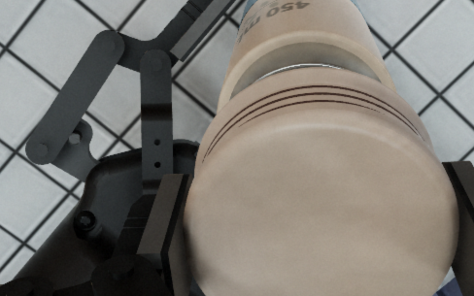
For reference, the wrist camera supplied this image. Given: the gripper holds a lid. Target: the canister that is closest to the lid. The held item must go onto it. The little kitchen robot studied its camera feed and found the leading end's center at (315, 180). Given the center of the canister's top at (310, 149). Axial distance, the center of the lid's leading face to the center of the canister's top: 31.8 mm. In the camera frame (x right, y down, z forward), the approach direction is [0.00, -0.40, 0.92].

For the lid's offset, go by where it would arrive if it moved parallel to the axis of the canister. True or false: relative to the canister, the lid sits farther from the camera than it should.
False
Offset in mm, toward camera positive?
5 mm
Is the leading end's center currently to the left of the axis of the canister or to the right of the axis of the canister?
right
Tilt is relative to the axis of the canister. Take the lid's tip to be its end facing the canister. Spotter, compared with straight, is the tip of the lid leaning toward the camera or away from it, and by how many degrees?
Toward the camera, 3°
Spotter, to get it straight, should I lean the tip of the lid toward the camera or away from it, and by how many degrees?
Away from the camera, 3°
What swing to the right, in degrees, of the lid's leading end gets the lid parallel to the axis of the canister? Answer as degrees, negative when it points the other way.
1
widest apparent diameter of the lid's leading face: 241 px
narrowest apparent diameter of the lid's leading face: 210 px
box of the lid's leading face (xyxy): [194, 66, 435, 277]
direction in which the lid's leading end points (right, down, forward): [-0.02, -0.45, 0.89]
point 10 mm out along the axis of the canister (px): (311, 162)
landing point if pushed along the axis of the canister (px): (311, 136)
